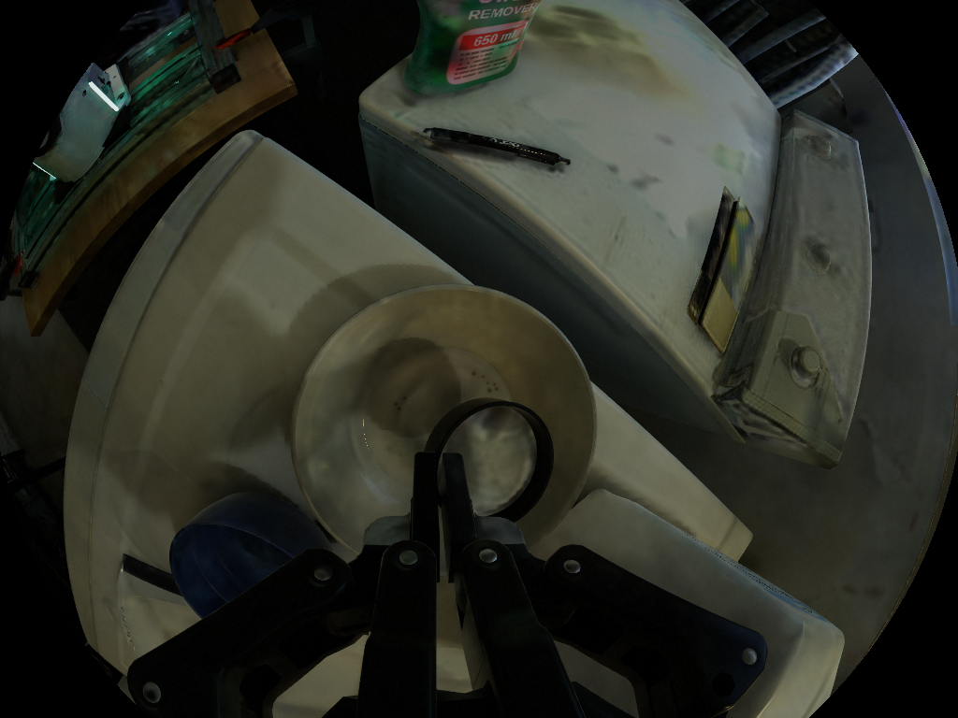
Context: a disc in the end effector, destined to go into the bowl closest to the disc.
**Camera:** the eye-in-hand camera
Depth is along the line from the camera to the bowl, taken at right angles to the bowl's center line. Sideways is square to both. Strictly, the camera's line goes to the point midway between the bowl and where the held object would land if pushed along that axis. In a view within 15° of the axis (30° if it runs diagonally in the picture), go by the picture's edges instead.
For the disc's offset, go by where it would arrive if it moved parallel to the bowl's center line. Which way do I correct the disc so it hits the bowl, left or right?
left
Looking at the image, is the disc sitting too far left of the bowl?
No
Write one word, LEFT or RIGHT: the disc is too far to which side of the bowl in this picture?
RIGHT
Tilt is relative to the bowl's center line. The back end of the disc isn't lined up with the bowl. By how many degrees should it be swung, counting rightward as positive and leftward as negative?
-12°
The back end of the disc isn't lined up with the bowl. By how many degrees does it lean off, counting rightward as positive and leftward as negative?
+12°
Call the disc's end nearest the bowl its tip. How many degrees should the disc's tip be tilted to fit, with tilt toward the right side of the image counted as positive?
12°
